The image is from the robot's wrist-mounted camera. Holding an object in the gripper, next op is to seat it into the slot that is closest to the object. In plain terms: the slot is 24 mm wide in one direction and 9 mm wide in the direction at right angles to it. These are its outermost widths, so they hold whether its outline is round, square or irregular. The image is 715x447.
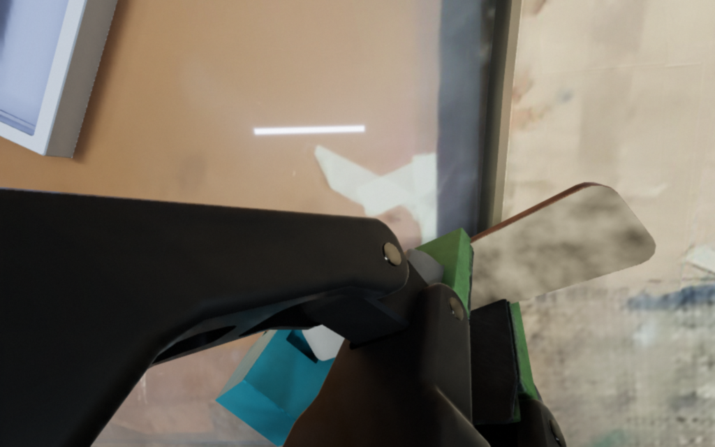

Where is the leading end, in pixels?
(313, 340)

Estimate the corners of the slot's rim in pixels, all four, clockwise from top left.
(293, 327), (322, 350), (316, 364), (285, 339)

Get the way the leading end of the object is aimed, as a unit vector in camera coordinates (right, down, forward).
[-0.67, 0.50, 0.55]

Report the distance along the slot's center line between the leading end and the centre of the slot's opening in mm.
9.8 mm

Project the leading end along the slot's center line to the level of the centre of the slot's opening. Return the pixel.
(305, 346)

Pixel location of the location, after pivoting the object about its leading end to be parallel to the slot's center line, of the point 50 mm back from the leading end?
(364, 306)

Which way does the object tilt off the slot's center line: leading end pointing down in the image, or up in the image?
up

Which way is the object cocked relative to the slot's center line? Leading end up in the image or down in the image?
up

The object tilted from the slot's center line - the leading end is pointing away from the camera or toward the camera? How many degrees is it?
toward, 1.3°

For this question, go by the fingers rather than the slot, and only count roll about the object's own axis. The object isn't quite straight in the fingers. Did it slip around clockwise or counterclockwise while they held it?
It slipped around clockwise, 11.5 degrees.

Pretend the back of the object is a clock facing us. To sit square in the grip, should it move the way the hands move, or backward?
It should move backward, 11.5°.

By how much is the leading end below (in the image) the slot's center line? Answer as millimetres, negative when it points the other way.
0.5

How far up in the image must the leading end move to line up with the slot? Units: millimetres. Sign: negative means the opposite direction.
0.5

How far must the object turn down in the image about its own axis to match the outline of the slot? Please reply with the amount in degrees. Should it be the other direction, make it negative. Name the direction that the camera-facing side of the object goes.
18.6

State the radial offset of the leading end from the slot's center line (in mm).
0.5 mm
